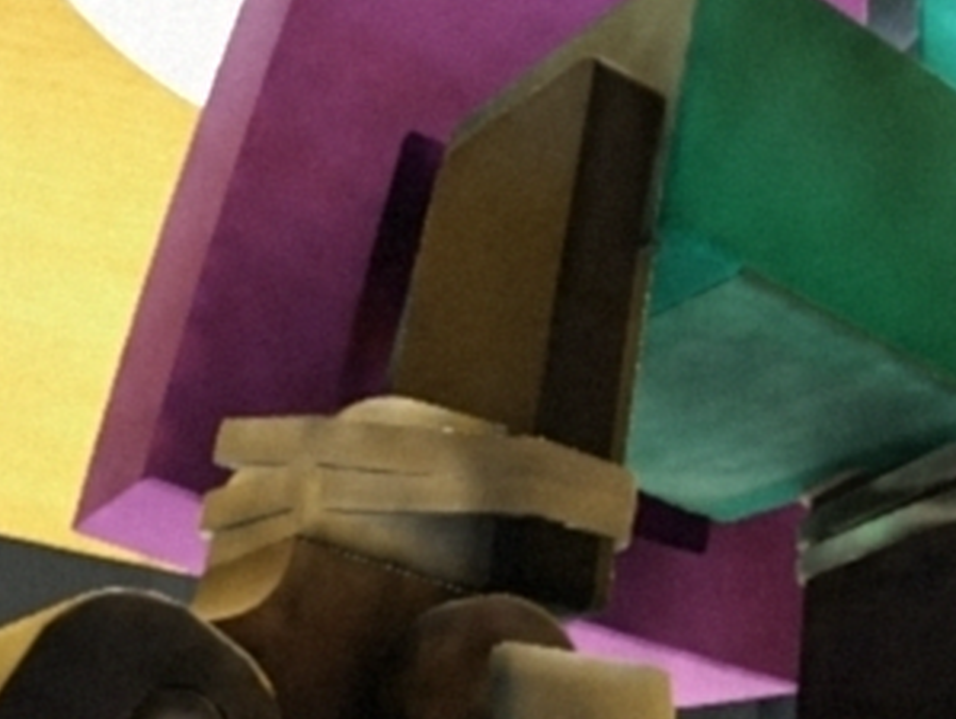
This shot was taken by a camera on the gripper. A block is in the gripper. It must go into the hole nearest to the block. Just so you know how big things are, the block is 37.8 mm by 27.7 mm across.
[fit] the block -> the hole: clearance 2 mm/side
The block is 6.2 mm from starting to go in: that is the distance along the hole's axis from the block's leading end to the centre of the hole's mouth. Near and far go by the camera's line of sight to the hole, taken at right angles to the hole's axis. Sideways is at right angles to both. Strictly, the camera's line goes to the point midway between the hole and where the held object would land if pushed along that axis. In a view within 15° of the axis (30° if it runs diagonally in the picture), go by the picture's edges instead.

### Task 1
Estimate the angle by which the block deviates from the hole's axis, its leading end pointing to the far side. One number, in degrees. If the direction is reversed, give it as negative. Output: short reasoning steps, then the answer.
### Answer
If it were straight, the block would be seen about 37° from end-on
It's seen about 40° from end-on
Its tail end leans 40 - 37 = 3° to the far side, so its leading end points to the near side
Answer: -3

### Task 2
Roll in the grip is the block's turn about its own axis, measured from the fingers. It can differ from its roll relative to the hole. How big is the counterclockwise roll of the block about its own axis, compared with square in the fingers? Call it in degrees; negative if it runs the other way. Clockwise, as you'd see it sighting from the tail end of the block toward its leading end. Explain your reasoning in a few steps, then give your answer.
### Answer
Across its leading end, its midline runs from (562, 468) to (610, 208)
Square in the fingers, that would run from (568, 471) to (604, 205)
So it's rolled about 3° clockwise
Answer: -3

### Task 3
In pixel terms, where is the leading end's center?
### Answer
(587, 332)

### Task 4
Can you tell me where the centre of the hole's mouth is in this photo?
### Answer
(556, 350)

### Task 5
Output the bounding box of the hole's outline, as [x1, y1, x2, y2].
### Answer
[325, 125, 743, 565]

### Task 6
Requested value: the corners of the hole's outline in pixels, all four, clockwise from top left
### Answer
(404, 125), (743, 285), (706, 565), (325, 430)

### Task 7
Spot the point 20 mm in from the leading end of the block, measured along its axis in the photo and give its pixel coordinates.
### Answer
(724, 264)

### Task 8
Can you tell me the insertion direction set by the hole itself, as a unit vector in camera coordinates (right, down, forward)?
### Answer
[-0.61, 0.29, 0.74]

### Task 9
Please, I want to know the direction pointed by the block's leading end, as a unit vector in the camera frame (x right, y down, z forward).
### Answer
[-0.64, 0.30, 0.71]

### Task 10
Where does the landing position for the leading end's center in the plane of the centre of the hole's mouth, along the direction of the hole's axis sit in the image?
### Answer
(552, 350)
